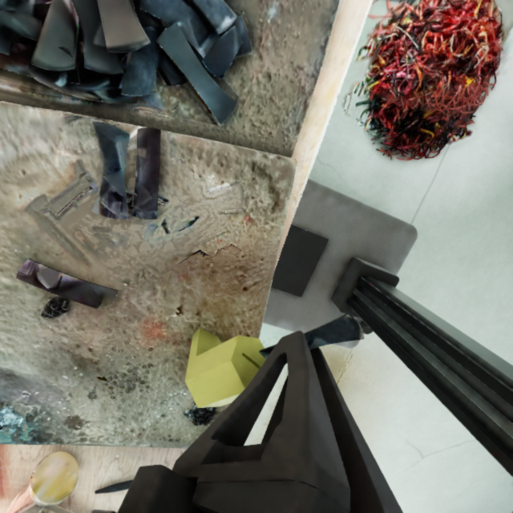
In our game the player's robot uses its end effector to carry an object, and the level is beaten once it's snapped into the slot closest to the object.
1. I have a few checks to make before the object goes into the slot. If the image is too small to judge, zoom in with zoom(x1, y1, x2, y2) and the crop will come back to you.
zoom(190, 250, 360, 420)
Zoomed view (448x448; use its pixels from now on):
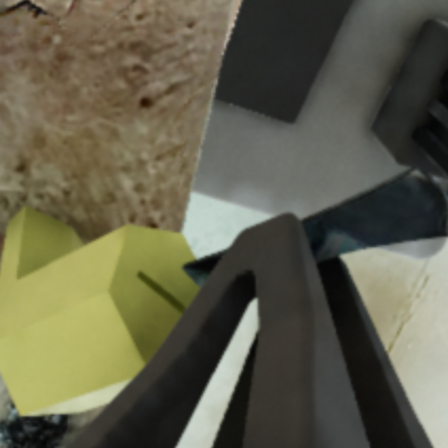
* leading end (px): [205, 290]
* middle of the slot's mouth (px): [167, 296]
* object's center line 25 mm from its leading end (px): [290, 256]
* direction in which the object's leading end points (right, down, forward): [-0.70, 0.48, 0.52]

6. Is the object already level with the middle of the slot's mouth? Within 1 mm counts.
no
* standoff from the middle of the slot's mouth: 5.2 mm
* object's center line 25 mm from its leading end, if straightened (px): [291, 255]
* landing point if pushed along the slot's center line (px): [189, 296]

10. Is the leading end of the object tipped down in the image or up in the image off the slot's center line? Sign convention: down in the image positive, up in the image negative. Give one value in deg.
0

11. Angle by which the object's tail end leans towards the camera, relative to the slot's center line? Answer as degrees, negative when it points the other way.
0

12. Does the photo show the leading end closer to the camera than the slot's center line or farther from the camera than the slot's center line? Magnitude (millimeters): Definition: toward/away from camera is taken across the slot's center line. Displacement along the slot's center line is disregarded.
7.2 mm farther

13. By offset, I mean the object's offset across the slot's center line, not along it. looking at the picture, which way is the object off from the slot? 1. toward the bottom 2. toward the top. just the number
1

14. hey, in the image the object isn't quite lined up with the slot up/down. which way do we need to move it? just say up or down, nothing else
up
